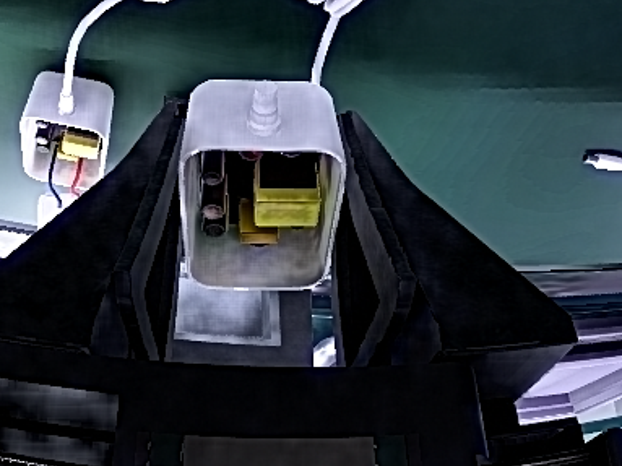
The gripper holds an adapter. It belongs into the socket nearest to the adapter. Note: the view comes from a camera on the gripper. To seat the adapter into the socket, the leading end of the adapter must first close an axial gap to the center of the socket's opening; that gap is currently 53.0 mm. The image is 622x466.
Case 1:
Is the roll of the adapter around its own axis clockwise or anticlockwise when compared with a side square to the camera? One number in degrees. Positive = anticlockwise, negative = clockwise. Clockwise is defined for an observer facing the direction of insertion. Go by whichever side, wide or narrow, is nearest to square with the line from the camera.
+3.1

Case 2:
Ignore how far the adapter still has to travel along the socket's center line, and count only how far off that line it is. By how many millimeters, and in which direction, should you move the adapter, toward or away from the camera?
3.8 mm away from the camera

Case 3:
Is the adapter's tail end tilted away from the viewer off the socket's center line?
Yes

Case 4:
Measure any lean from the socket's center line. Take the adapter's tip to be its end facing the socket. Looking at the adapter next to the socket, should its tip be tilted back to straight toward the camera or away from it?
Its tip should be tilted back away from the camera.

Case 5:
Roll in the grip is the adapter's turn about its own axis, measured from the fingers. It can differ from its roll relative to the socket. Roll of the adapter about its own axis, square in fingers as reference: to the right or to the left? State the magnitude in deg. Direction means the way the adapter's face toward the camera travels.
Right, 1.5 degrees

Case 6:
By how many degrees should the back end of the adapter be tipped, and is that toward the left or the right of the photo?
12.4°, toward the right.

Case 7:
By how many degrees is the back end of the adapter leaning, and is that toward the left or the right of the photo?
12.4°, toward the left.

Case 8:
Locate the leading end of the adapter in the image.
[255, 253]

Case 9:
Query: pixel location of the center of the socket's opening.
[219, 300]

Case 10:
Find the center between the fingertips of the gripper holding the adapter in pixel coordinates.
[261, 124]

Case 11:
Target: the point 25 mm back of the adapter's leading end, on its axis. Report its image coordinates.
[259, 187]

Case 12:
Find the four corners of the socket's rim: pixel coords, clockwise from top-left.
[169, 261], [270, 270], [270, 339], [164, 330]

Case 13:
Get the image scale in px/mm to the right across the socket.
3.0

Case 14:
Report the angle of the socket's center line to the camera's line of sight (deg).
20.8 degrees

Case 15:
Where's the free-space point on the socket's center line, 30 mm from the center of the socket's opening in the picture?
[232, 267]

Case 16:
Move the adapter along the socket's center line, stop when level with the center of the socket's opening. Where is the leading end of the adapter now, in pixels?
[227, 315]

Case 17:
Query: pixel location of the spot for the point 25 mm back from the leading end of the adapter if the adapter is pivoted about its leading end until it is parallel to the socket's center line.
[275, 209]
